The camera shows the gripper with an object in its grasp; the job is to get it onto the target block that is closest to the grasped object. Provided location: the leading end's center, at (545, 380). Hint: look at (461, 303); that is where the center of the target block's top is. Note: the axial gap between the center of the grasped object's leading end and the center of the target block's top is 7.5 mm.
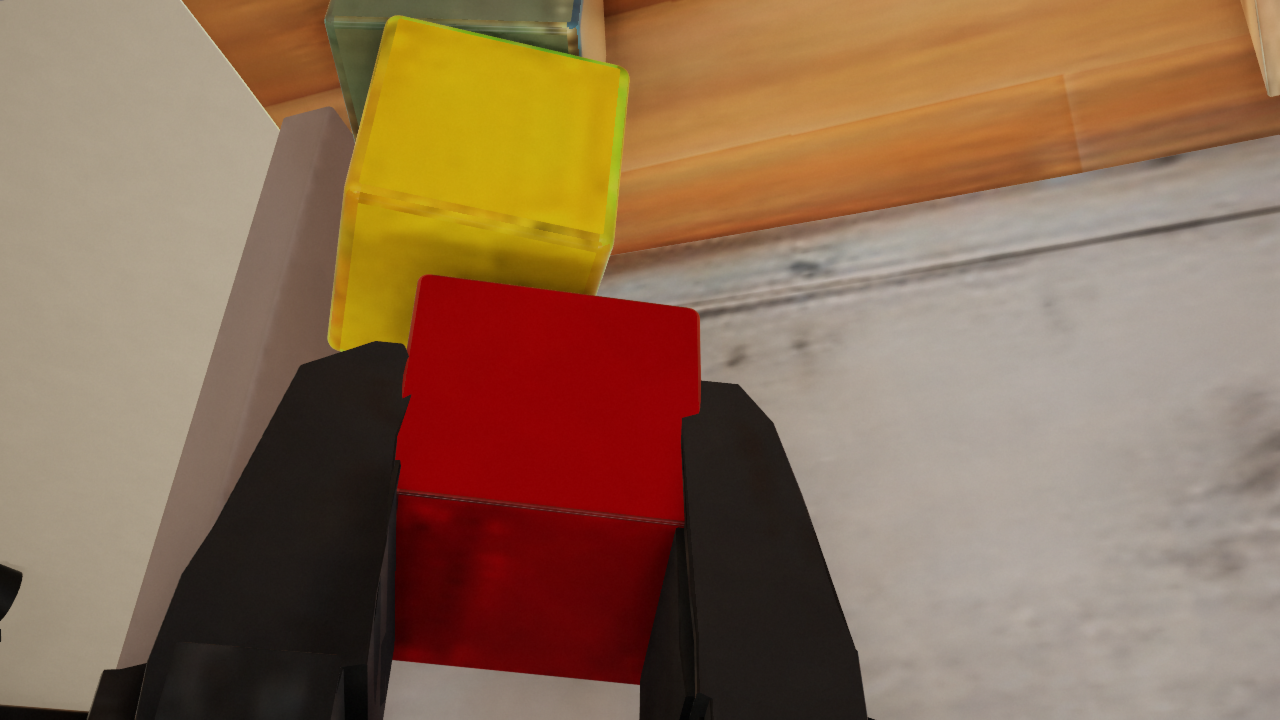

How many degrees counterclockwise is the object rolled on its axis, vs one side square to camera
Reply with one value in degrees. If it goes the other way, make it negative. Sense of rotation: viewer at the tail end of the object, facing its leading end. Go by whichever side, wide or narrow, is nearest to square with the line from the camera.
-4
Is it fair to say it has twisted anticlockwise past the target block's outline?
Yes
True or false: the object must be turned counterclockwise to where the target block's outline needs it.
False
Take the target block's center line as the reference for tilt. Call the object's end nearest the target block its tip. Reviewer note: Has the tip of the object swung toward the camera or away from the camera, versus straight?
The tip has swung 7° away from the camera.
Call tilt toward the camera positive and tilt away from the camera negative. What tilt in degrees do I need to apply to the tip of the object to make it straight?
+7°
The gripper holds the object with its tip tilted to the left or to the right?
The tip is tilted to the left.
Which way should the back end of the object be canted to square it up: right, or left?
It should be canted left.
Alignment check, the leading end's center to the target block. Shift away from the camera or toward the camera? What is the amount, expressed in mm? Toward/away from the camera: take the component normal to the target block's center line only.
Toward, 2 mm
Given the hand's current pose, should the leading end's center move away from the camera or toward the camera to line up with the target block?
Toward
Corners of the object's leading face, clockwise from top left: (418, 270), (700, 307), (654, 474), (405, 445)
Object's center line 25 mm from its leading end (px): (530, 564)
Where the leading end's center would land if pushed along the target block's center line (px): (551, 326)
